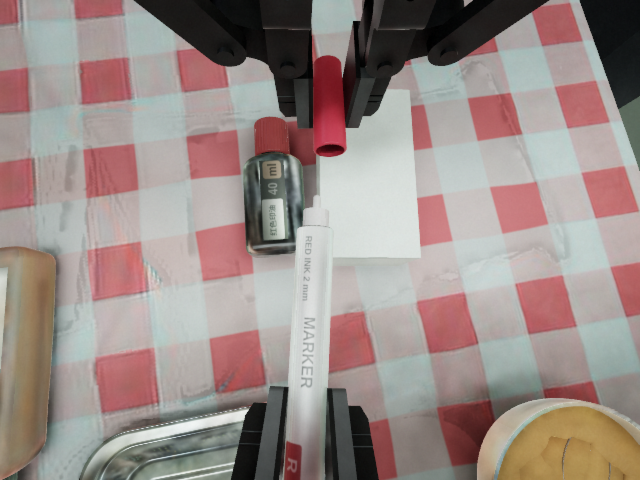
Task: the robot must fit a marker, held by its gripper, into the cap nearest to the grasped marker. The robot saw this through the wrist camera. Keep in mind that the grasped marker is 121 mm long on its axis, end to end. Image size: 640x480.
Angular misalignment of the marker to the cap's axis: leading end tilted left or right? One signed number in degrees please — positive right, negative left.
4.2
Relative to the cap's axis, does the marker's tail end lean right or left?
left
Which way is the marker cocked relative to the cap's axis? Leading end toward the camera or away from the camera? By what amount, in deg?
away, 1.2 deg
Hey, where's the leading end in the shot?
(317, 194)
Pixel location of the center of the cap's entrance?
(330, 150)
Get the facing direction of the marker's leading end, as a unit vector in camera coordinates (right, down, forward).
[0.05, -0.98, 0.19]
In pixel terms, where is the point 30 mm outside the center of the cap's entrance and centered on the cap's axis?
(332, 220)
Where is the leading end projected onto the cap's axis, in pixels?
(331, 194)
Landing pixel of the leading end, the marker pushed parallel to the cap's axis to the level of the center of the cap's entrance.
(315, 150)
